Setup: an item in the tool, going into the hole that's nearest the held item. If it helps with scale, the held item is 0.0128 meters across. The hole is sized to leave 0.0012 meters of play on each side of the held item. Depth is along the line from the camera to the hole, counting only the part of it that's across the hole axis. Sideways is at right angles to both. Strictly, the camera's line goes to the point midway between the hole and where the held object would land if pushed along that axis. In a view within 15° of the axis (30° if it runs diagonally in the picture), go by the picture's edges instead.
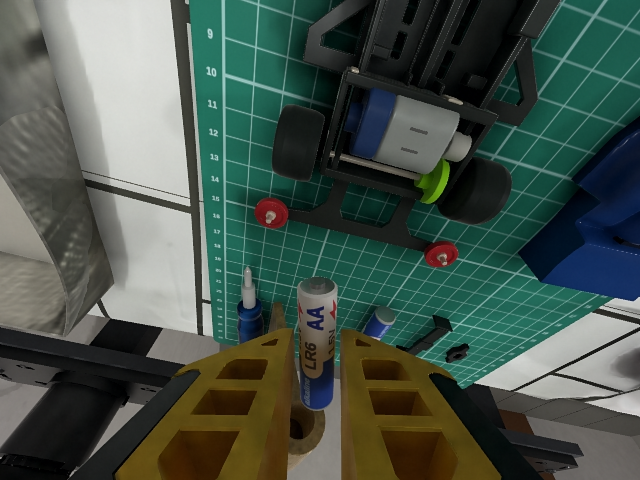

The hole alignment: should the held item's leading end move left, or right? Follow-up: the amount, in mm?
Left, 1.3 mm
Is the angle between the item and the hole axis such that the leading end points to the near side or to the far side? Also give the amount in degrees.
Near side, 11°
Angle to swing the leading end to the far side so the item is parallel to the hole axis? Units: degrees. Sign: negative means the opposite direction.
+11
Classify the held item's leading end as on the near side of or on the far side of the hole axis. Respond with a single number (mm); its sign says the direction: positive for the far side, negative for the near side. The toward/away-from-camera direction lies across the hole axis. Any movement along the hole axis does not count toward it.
+1.0
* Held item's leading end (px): [316, 396]
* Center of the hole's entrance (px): [298, 418]
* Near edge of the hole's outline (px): [288, 435]
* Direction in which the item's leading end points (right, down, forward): [-0.01, 0.93, 0.36]
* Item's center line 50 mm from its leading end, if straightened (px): [358, 330]
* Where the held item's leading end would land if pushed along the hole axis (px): [302, 418]
